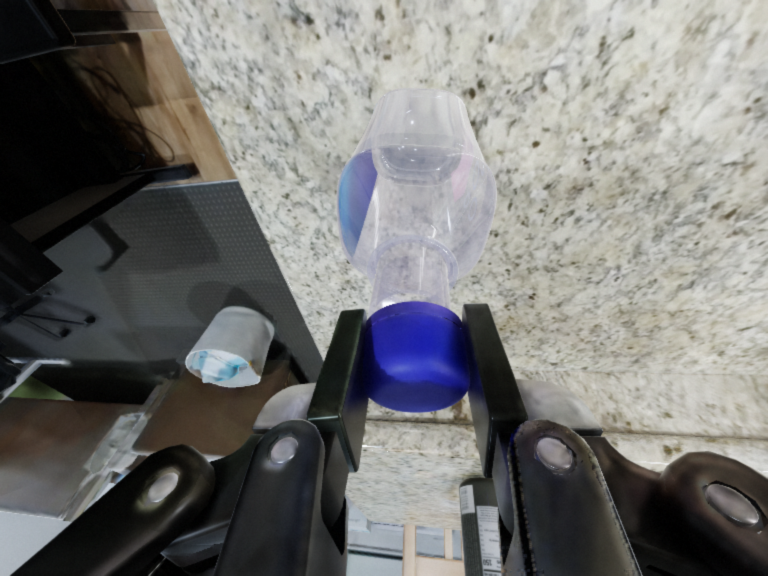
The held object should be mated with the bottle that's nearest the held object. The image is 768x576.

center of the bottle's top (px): (409, 318)
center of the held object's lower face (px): (413, 332)
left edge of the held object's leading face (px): (364, 331)
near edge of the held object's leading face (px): (415, 300)
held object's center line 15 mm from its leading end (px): (414, 377)
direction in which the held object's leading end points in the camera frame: [0.04, -0.74, 0.67]
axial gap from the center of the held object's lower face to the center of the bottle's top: 1.5 mm
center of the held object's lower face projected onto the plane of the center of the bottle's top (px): (413, 328)
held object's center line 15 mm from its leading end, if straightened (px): (411, 375)
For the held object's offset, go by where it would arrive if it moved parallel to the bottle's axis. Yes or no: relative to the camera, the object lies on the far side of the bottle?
Yes
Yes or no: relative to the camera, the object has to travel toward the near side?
Yes
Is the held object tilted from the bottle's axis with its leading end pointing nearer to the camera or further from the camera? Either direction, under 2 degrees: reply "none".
nearer
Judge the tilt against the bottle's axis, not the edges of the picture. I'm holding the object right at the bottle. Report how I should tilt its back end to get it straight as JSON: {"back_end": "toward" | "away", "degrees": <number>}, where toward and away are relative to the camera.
{"back_end": "toward", "degrees": 4}
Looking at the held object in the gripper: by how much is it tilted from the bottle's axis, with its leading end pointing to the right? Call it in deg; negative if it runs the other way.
-4
